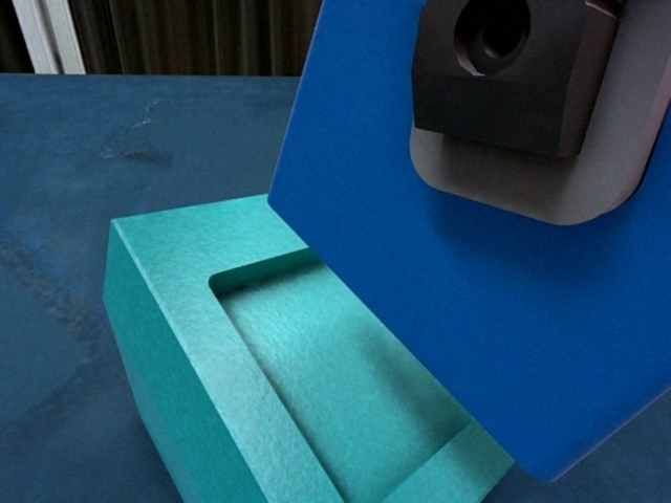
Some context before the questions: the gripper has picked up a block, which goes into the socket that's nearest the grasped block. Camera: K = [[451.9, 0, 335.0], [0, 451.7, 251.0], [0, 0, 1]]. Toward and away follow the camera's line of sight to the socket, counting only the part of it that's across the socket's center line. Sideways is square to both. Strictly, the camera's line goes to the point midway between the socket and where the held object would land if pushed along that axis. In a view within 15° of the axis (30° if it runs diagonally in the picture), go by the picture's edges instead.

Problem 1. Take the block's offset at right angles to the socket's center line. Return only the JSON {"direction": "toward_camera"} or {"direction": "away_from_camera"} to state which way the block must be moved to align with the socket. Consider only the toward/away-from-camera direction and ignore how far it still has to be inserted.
{"direction": "away_from_camera"}
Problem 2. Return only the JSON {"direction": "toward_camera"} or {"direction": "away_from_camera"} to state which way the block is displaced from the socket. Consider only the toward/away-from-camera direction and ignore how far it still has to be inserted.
{"direction": "toward_camera"}
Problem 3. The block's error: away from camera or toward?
Toward the camera.
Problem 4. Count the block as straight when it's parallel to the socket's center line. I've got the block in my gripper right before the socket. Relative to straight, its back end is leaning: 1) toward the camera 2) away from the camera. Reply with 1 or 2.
2
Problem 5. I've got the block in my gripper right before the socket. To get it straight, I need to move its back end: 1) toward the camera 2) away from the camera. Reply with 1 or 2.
1
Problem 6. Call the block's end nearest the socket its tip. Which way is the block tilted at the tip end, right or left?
Right
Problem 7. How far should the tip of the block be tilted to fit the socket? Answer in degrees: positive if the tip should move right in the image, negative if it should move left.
-8°
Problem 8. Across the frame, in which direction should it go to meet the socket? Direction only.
left
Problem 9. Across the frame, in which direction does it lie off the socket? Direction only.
right
